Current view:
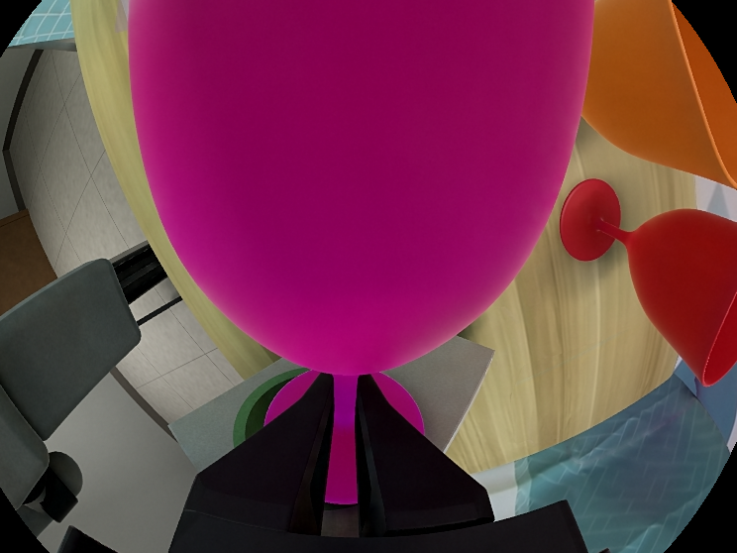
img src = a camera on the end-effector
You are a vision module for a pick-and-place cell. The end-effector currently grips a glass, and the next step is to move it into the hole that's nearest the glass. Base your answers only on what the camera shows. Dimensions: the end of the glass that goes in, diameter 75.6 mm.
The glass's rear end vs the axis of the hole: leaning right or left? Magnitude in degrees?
left, 1°

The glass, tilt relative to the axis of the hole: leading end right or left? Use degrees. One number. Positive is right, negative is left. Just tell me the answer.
+1

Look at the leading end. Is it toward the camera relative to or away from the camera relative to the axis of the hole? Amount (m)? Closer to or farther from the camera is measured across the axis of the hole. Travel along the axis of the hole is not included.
toward, 0.007 m

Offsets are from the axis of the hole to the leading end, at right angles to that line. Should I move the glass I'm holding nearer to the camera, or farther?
I should move it farther.

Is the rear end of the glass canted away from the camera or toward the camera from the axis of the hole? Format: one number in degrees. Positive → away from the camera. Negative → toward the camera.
-10

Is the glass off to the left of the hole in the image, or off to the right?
It's off to the right.

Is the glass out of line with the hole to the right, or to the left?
right

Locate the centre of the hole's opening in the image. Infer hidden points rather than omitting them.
(323, 425)

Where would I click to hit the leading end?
(344, 428)

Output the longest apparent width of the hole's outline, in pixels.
157 px

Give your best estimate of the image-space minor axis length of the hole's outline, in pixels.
124 px

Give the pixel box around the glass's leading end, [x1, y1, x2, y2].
[264, 366, 423, 503]

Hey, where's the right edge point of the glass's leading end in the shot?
(422, 422)

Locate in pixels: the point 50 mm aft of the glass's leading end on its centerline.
(345, 366)

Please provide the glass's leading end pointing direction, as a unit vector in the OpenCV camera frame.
[-0.04, 0.83, 0.56]

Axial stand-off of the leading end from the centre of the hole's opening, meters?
0.008 m

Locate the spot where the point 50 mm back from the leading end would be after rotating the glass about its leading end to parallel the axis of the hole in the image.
(346, 348)

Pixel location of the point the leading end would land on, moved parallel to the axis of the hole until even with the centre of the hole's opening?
(343, 436)

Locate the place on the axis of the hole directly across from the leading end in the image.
(322, 417)
